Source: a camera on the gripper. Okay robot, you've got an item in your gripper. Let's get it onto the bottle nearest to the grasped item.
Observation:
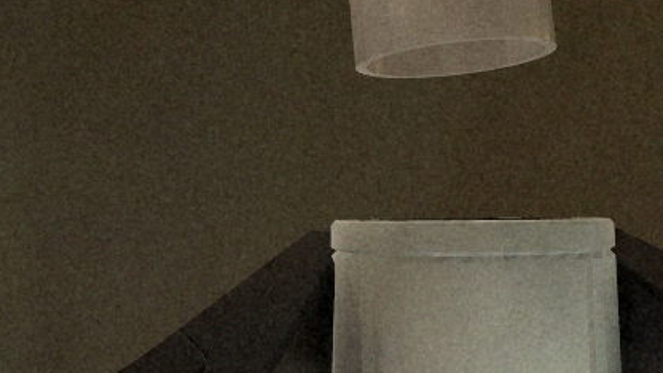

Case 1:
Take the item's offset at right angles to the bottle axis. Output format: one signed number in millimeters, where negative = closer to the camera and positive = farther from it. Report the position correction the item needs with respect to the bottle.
2.9

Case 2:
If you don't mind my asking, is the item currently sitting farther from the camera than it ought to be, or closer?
closer

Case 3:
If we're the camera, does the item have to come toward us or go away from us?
away from us

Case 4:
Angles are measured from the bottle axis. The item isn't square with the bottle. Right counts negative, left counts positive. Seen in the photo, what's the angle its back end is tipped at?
5°

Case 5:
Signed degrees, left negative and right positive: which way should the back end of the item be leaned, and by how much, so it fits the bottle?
+5°

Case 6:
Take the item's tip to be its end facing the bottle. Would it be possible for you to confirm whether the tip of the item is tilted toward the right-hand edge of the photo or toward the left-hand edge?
It is tilted toward the right-hand edge.
